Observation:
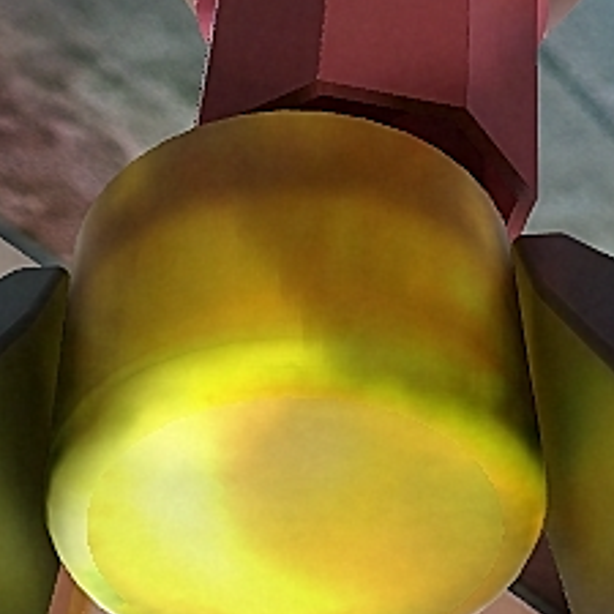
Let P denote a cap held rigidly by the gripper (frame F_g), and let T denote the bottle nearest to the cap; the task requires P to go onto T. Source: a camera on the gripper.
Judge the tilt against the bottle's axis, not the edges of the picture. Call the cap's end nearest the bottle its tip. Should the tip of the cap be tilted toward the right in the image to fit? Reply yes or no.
yes

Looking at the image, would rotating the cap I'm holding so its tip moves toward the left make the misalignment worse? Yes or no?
Yes

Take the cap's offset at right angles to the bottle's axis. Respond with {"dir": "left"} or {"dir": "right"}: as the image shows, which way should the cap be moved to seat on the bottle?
{"dir": "right"}

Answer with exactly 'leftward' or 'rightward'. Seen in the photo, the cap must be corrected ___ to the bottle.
rightward

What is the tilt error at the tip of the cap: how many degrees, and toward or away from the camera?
8° away from the camera

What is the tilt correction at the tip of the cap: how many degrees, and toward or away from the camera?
8° toward the camera

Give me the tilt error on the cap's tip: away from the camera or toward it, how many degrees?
Away from the camera, 8°

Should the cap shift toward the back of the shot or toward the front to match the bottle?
Toward the front

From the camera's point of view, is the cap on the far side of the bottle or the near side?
The far side

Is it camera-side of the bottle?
No.
